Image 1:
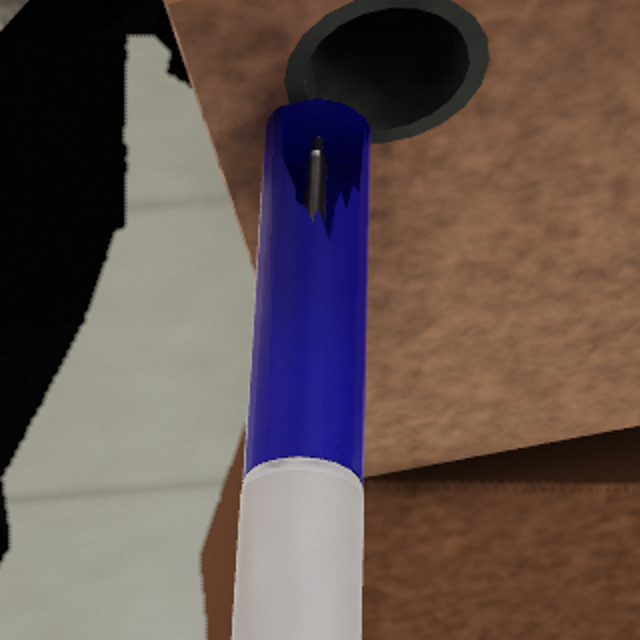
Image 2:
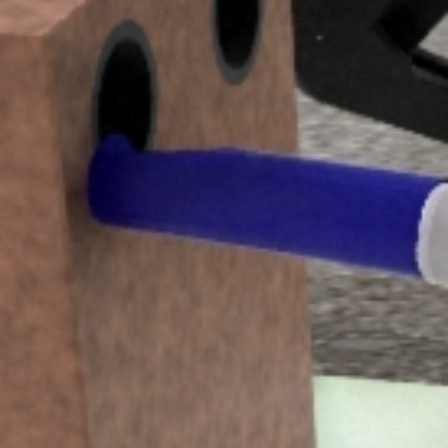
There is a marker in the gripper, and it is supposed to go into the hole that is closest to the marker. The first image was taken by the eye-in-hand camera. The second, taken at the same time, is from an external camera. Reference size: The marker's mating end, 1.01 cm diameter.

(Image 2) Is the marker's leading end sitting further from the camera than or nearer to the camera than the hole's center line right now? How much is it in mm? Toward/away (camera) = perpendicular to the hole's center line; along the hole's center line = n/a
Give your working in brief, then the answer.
Image 2: leading end at (111, 177), hole at (125, 108)
Image 1: leading end at (317, 132), hole at (386, 71)
Let g be the gap along the axis, d the offset away from image 2's camera, and s the offset downward in image 2
s ≈ 7.5 mm
In image 2 it looks -1.1 mm out along the axis: 0.93 g + 0.37 d - 0.01 s = -1.1
In image 1 it looks -7.6 mm across the axis (right is positive): 0.92 d - 0.39 s = -7.6
Solving: g = 0.9 mm, d = -5.1 mm
Answer: 5.1 mm nearer
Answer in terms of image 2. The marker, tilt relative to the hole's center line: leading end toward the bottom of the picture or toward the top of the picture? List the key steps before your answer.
Leading end at (111, 177)
30 mm back along its center line: (365, 216)
If it were straight, that would be at (382, 198)
The difference has a component of 18.6 px toward the bottom of the picture
At about 9.77 px/mm, that's 18.6 / 9.77 = 1.9 mm
Its tail end leans asin(1.9 / 30) = 4° that way, so its leading end points toward the top of the picture
Answer: up
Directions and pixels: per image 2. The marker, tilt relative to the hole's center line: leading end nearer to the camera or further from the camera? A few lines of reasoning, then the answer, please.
If it were straight, the marker would be seen about 68° from end-on
It's seen about 60° from end-on
Its tail end leans 68 - 60 = 8° nearer to the camera, so its leading end points further from the camera
Answer: further
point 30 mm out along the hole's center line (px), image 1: (439, 334)
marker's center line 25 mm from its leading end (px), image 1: (308, 351)
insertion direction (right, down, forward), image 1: [-0.10, -0.86, 0.50]
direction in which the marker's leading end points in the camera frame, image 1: [0.05, -0.88, 0.47]
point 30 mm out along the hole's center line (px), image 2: (391, 126)
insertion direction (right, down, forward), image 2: [-0.97, -0.09, 0.24]
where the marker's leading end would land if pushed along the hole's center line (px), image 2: (103, 177)
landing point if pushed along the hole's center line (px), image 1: (316, 125)
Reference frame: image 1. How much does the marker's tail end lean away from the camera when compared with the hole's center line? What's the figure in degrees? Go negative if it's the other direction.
0
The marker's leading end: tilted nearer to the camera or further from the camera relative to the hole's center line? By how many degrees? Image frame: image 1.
0°
